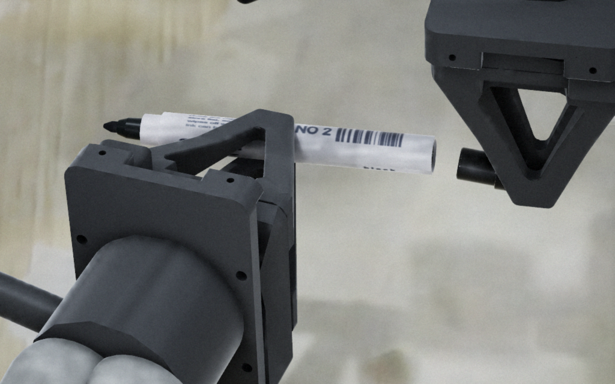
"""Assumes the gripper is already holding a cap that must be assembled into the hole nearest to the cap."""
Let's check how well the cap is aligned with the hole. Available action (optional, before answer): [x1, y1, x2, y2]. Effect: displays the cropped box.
[410, 120, 510, 220]
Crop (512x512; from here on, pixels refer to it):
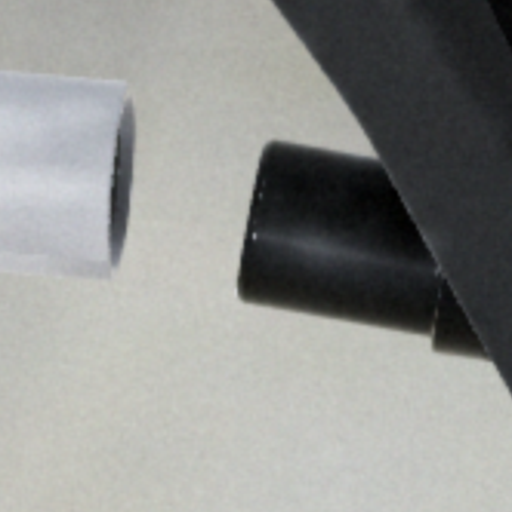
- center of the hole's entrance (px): [122, 182]
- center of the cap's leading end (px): [249, 219]
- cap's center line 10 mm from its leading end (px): [390, 245]
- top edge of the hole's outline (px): [130, 95]
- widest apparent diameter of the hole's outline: 172 px
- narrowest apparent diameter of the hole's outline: 20 px
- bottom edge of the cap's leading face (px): [234, 302]
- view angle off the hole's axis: 83°
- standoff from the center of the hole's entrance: 8.7 mm
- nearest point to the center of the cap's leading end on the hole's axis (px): [246, 193]
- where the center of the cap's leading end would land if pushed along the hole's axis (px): [125, 208]
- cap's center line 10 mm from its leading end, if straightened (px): [392, 232]
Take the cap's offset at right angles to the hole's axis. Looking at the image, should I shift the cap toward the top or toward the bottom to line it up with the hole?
Shift it toward the top of the image.
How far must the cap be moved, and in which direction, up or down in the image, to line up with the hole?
1.8 mm up
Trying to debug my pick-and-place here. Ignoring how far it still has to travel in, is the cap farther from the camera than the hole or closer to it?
Farther
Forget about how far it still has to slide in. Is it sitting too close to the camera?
No
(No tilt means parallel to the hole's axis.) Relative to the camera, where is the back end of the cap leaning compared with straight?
Away from the camera
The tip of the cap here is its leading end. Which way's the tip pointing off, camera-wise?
Toward the camera.
